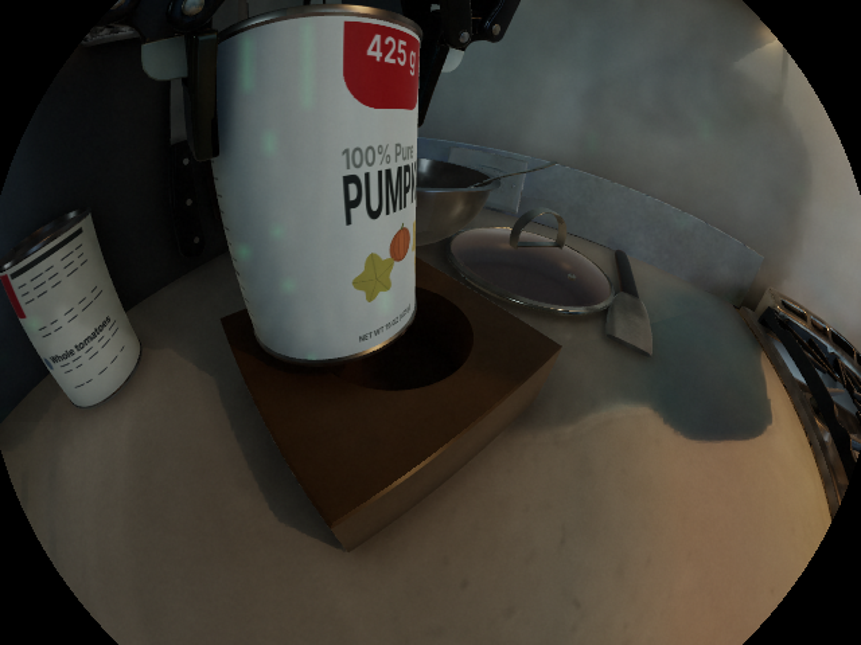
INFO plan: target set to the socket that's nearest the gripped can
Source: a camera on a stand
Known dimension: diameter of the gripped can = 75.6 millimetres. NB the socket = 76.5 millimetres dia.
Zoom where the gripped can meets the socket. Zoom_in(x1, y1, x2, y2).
zoom_in(100, 0, 620, 520)
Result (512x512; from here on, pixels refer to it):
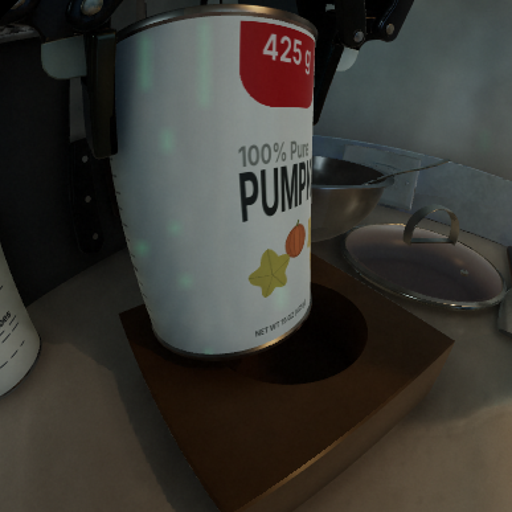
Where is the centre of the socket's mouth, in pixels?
(287, 321)
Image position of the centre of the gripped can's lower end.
(230, 303)
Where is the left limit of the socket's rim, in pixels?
(205, 324)
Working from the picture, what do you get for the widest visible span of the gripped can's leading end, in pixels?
161
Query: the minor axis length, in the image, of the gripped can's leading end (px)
93
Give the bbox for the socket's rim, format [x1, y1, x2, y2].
[205, 279, 367, 384]
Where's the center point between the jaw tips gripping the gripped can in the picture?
(208, 145)
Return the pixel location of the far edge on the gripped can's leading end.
(234, 265)
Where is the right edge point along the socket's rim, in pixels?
(364, 318)
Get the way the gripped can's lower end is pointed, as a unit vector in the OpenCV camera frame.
[-0.03, 0.80, 0.60]
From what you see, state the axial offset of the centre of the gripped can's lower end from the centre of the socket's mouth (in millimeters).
7.4
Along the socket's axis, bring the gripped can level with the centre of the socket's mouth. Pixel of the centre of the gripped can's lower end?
(231, 316)
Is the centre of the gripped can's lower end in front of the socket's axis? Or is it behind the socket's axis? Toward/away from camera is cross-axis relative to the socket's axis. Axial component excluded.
behind
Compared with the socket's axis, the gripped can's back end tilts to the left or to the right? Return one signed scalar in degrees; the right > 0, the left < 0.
-4
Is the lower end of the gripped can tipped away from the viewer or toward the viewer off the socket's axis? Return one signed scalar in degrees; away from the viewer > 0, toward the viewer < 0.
-1
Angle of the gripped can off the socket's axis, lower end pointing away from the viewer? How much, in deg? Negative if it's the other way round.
-1
